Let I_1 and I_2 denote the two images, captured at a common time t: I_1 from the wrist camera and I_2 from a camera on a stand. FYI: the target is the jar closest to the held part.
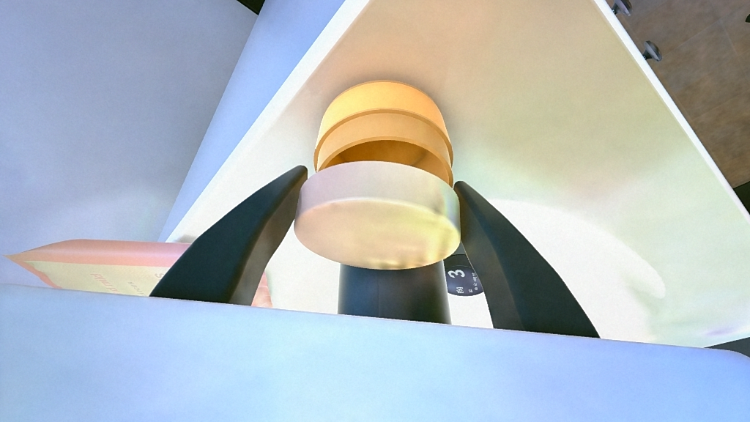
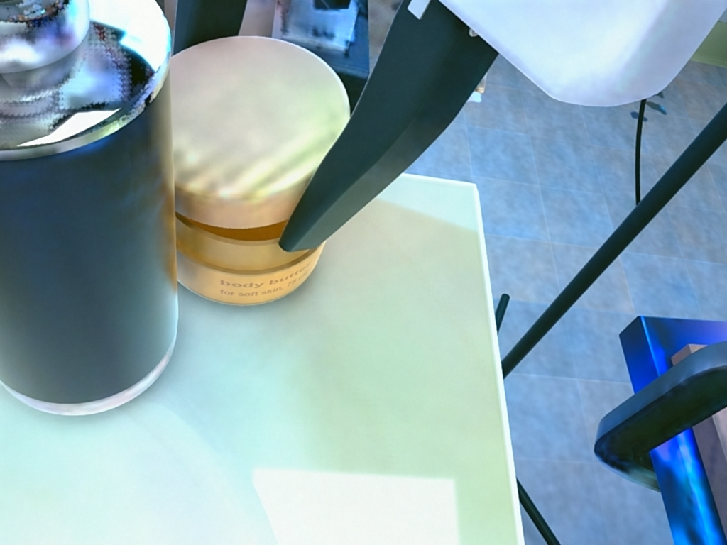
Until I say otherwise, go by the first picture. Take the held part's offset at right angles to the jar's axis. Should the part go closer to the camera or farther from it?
Farther
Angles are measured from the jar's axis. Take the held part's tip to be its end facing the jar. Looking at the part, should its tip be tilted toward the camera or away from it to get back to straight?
away
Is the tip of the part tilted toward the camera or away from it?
toward
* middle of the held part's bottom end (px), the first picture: [378, 207]
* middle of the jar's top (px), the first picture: [384, 189]
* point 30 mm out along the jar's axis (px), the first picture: [386, 241]
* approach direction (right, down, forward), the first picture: [-0.01, -0.78, 0.62]
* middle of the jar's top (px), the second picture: [247, 172]
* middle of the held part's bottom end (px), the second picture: [247, 144]
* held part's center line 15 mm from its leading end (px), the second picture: [241, 113]
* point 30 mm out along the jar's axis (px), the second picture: [254, 111]
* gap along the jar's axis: 11.7 mm
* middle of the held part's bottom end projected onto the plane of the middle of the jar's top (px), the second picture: [244, 166]
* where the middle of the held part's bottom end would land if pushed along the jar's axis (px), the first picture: [378, 188]
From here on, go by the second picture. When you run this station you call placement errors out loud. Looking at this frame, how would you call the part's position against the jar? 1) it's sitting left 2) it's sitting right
1
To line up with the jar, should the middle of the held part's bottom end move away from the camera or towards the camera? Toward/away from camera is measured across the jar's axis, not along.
towards
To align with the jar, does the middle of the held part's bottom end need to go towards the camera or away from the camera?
towards
